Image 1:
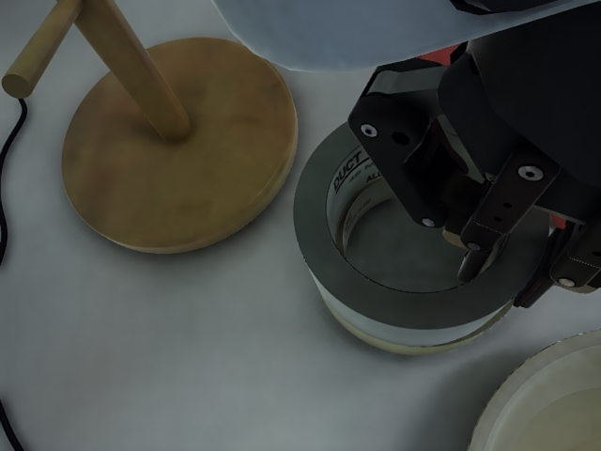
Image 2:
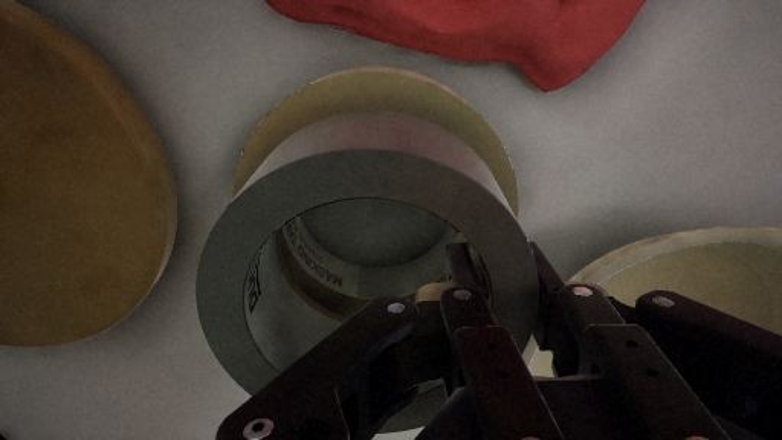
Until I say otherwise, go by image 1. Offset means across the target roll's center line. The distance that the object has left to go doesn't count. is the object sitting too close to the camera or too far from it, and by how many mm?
too close to the camera, 6 mm

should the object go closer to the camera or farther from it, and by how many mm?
farther from the camera, 6 mm

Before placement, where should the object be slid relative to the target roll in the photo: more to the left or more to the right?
It should be slid more to the right.
